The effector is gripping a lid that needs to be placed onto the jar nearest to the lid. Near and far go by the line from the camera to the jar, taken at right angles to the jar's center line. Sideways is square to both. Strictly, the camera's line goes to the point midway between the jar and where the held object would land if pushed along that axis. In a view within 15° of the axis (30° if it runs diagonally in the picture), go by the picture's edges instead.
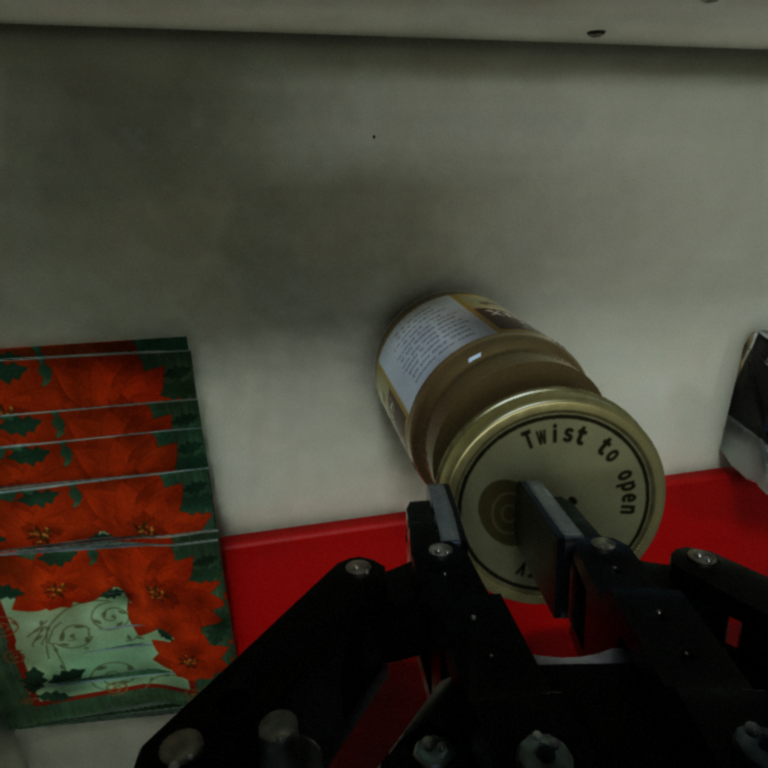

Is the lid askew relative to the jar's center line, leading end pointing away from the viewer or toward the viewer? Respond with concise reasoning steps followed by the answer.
If it were straight, the lid would be seen about 46° from end-on
It's seen about 32° from end-on
Its back end leans 46 - 32 = 14° toward the viewer, so its leading end points away from the viewer
Answer: Away

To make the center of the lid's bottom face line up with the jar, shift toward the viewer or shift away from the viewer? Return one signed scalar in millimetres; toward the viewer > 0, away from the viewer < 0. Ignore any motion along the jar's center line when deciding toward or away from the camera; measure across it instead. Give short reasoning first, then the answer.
Leading end at (544, 494), jar at (522, 449)
Gap along the axis ≈ 18.0 mm
Pushed straight on, it lands at (520, 464)
Its miss has a component of 10.7 px away from the viewer
Scale that way ≈ 2.2 px/mm
Offset = 10.7 / 2.2 = 4.9 mm
Answer: 4.9

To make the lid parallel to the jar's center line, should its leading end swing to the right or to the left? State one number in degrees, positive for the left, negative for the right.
2
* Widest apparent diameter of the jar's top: 191 px
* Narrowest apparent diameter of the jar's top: 148 px
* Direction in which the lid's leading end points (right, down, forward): [-0.04, -0.25, 0.97]
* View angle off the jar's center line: 41°
